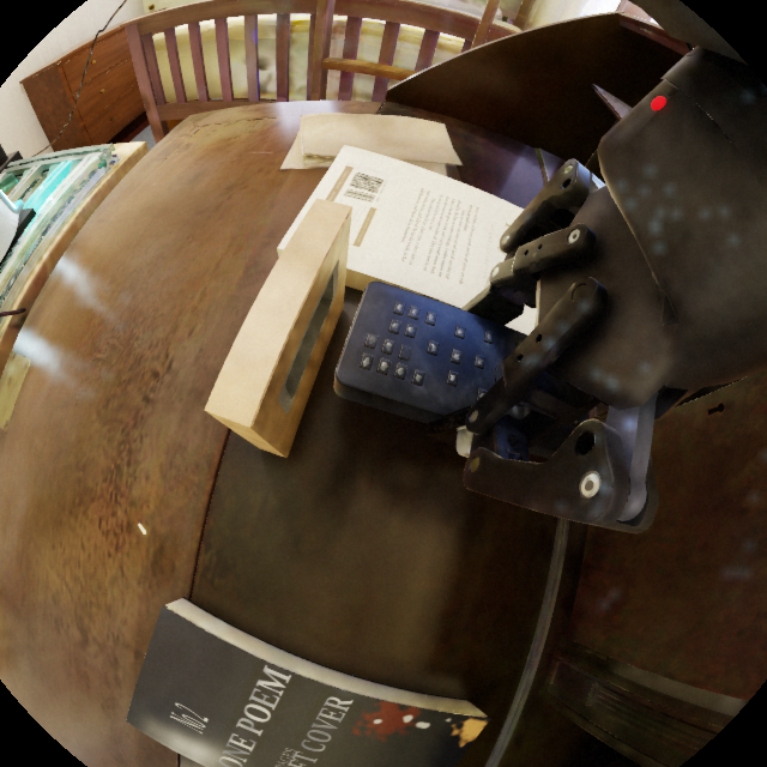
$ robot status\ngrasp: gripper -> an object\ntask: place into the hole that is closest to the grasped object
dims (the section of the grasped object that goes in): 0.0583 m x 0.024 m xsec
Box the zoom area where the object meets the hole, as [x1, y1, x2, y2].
[180, 160, 480, 460]
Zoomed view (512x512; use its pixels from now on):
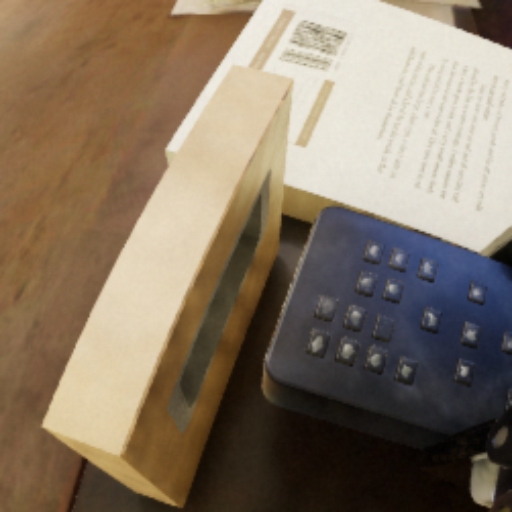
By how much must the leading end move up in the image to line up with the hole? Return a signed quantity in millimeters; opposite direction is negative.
-5.4
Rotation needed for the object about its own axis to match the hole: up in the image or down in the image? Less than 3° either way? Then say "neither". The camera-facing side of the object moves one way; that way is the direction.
neither
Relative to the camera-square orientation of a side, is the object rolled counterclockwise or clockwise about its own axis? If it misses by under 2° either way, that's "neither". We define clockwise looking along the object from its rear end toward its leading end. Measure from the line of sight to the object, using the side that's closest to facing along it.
Clockwise
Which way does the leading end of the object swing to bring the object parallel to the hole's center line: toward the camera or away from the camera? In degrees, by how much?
Away, 1°
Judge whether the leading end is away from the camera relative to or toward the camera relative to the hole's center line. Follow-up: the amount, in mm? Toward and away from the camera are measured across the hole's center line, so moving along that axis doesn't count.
Can't tell exactly from this view: somewhere between 4.0 mm away and 16.0 mm away. I'd look again from closer, or from another side.
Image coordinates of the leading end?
[289, 298]
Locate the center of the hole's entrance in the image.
[224, 299]
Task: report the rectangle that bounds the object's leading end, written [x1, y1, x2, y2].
[258, 204, 320, 396]
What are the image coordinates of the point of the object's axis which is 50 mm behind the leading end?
[453, 351]
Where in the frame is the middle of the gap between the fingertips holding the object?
[466, 375]
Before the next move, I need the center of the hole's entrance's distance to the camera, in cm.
15.6 cm
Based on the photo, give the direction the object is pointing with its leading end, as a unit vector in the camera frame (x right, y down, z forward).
[-0.95, -0.30, -0.07]
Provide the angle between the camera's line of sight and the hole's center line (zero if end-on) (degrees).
78°
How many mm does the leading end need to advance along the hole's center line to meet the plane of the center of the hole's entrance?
15.8 mm
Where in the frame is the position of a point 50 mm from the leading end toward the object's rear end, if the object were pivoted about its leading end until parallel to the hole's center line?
[454, 351]
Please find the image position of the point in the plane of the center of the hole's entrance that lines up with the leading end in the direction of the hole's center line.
[237, 282]
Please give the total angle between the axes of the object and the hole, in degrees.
1°
